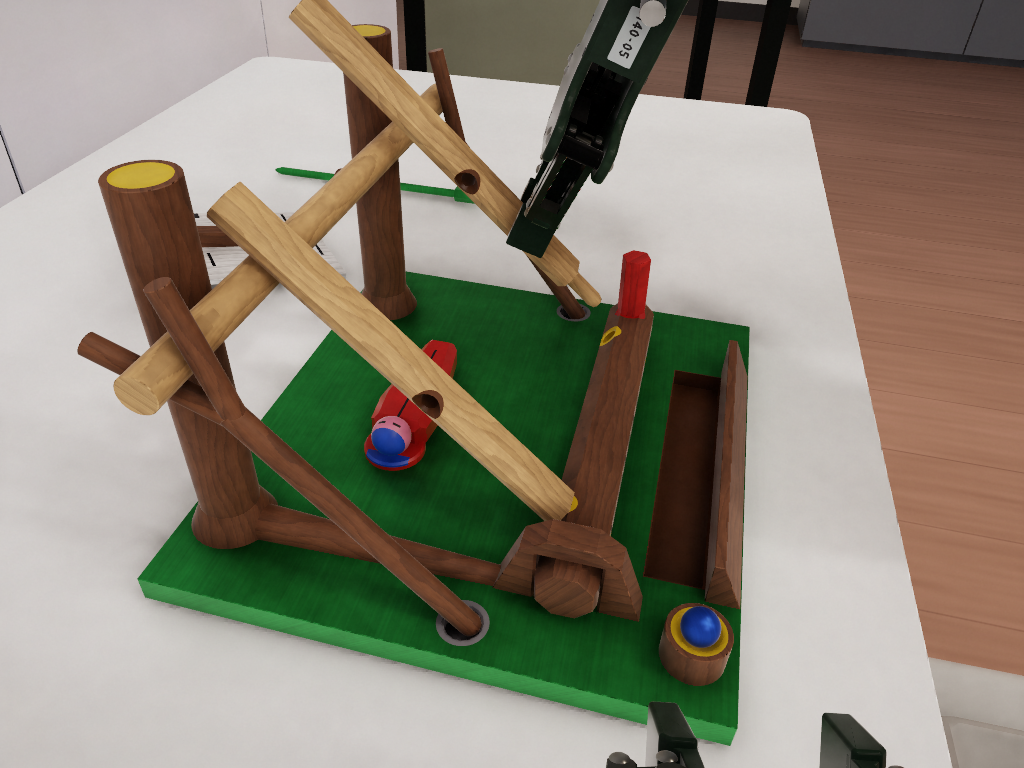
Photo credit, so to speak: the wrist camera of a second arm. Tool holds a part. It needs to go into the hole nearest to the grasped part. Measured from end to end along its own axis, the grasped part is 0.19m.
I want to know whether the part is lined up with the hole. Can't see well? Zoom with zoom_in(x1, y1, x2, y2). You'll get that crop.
zoom_in(540, 240, 650, 350)
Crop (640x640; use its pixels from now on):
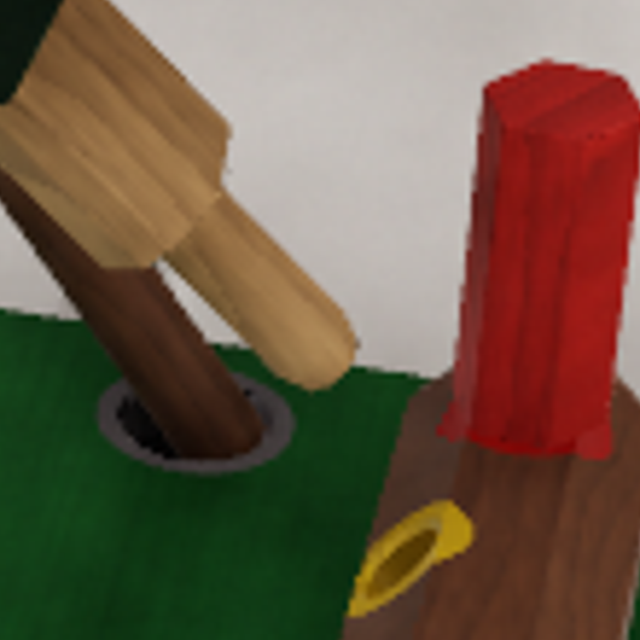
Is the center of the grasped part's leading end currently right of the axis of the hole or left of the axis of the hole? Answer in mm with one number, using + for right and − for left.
7.5
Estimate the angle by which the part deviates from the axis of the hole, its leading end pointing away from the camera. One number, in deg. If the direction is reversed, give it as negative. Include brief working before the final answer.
If it were straight, the part would be seen about 73° from end-on
It's seen about 65° from end-on
Its rear end leans 73 - 65 = 8° toward the camera, so its leading end points away from the camera
Answer: 8
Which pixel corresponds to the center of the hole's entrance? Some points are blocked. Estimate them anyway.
(398,559)
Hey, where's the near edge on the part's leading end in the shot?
(345,377)
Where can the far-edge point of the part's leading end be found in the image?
(321,353)
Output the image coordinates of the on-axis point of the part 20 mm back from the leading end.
(185,215)
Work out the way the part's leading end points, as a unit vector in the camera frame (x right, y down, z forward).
[0.68, 0.60, 0.42]
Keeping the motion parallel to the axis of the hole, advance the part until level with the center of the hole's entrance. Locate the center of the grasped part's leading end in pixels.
(462,502)
